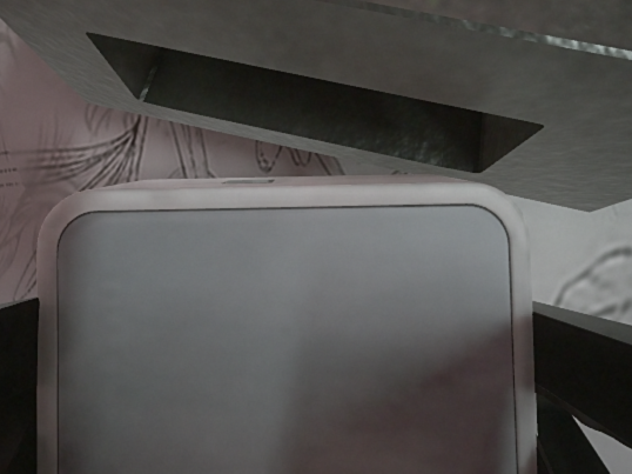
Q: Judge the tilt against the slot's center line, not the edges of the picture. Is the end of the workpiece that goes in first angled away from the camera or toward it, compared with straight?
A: toward
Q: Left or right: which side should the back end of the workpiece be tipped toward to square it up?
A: Left
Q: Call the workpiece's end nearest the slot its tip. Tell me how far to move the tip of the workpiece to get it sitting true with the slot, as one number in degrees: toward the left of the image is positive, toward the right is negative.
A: -15°
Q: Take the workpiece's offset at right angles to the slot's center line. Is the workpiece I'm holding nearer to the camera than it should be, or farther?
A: It's farther than it should be.
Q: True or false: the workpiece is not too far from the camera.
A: False
